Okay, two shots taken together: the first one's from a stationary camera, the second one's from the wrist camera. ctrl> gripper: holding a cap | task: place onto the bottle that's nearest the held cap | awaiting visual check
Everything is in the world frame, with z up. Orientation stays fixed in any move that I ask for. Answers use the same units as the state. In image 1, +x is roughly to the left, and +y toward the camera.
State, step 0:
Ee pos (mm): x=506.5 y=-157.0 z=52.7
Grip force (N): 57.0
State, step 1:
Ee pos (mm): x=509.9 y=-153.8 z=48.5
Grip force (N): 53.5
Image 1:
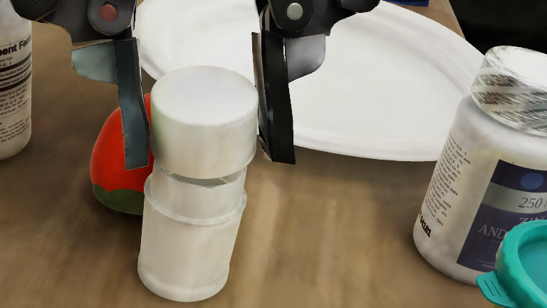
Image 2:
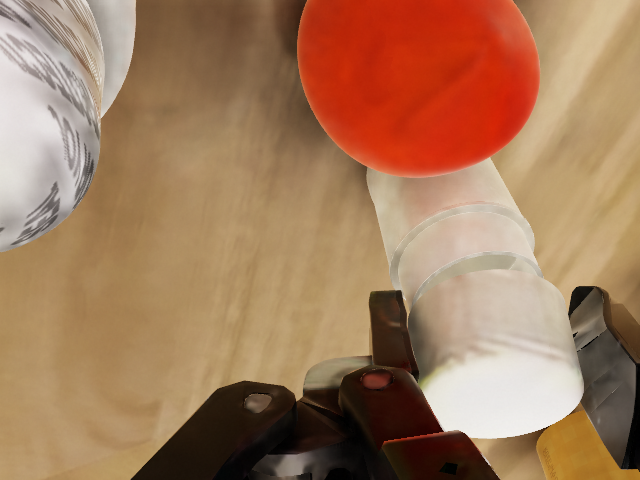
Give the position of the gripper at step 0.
x=506.5 y=-157.0 z=52.7
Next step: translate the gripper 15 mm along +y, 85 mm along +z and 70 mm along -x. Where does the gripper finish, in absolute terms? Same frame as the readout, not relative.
x=439.9 y=-138.8 z=133.5
